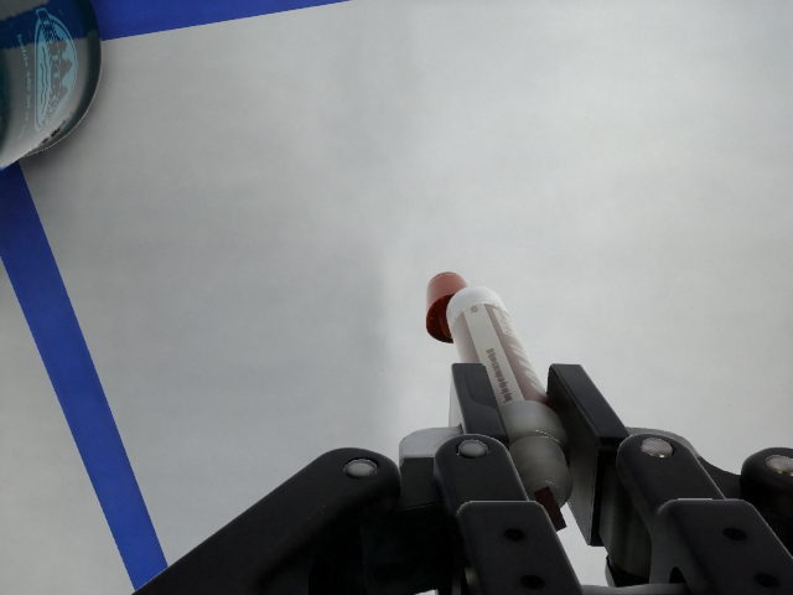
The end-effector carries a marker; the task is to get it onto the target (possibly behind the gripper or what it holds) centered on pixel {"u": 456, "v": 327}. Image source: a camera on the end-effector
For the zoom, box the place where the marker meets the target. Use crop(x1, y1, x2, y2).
crop(400, 200, 560, 360)
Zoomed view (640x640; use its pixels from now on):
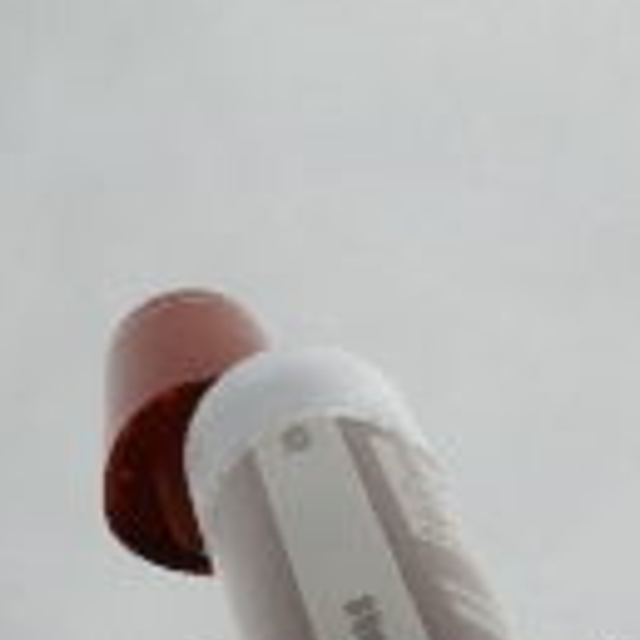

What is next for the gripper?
Tilt the marker's tail end 7.3° away from the camera, pivoting on its leading end. Move the marker 7 mm left and 8 mm away from the camera. Then push it straight on.
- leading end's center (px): [299, 452]
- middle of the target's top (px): [223, 510]
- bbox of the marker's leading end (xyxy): [184, 342, 414, 560]
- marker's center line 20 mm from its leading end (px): [334, 543]
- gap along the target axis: 8 mm
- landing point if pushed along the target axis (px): [285, 405]
